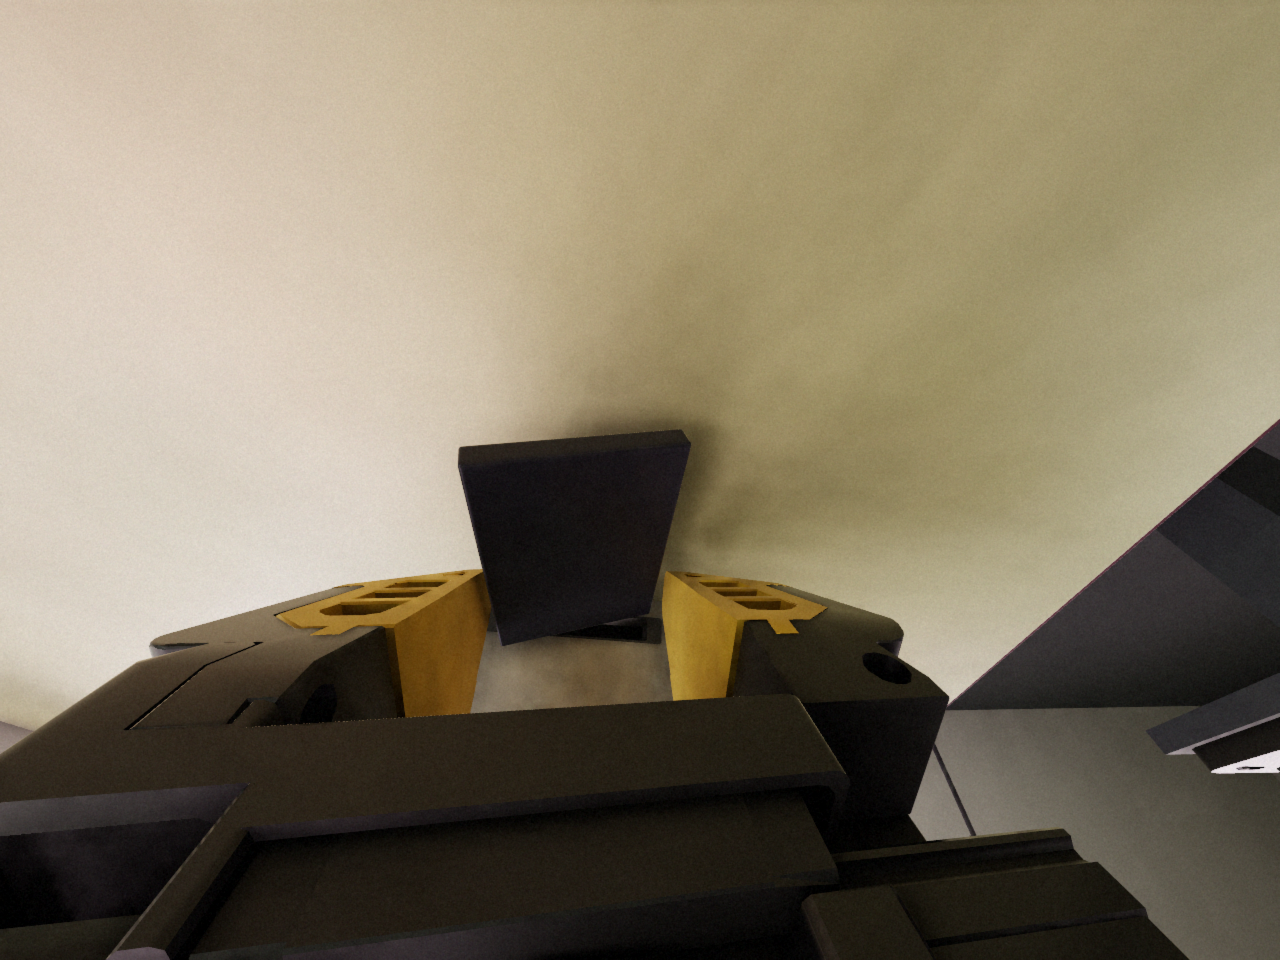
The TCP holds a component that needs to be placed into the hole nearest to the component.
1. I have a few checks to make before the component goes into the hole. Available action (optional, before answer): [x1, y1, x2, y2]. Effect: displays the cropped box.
[440, 370, 740, 670]
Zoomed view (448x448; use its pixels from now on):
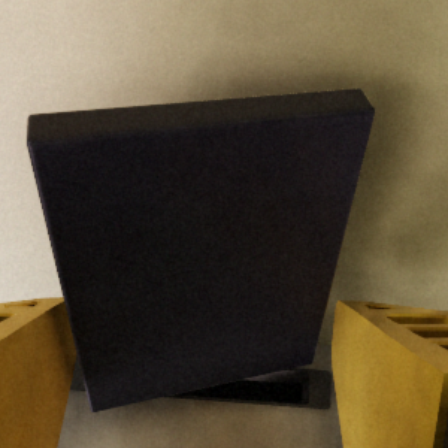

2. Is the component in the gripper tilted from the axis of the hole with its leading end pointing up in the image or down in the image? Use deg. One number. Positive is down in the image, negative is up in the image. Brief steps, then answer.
Leading end at (205, 375)
50 mm back along its center line: (209, 216)
If it were straight, that would be at (206, 291)
The difference has a component of 80.6 px up in the image
At about 5.99 px/mm, that's 80.6 / 5.99 = 13.5 mm
Its back end leans asin(13.5 / 50) = 16° that way, so its leading end points down in the image
Answer: +16

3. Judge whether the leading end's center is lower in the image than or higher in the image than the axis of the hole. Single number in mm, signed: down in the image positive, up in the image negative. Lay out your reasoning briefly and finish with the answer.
Leading end at (205, 375), hole at (200, 379)
Gap along the axis ≈ 2.9 mm
Pushed straight in, it lands at (205, 378)
Its miss has a component of 1.4 px up in the image
Scale that way ≈ 4.72 px/mm
Offset = 1.4 / 4.72 = 0.3 mm
Answer: -0.3

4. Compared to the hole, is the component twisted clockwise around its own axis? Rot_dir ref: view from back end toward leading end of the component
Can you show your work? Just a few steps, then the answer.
Across its leading end, its midline runs from (89, 400) to (309, 352)
Matched to the hole, that would run from (93, 367) to (314, 382)
So it's rolled about 18° counterclockwise
Answer: no

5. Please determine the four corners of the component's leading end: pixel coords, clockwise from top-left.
(89, 386), (305, 341), (313, 365), (90, 414)

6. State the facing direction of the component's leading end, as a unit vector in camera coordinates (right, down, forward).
[-0.12, 0.75, 0.66]

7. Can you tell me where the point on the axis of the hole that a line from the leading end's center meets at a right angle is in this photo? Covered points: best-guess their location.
(200, 376)
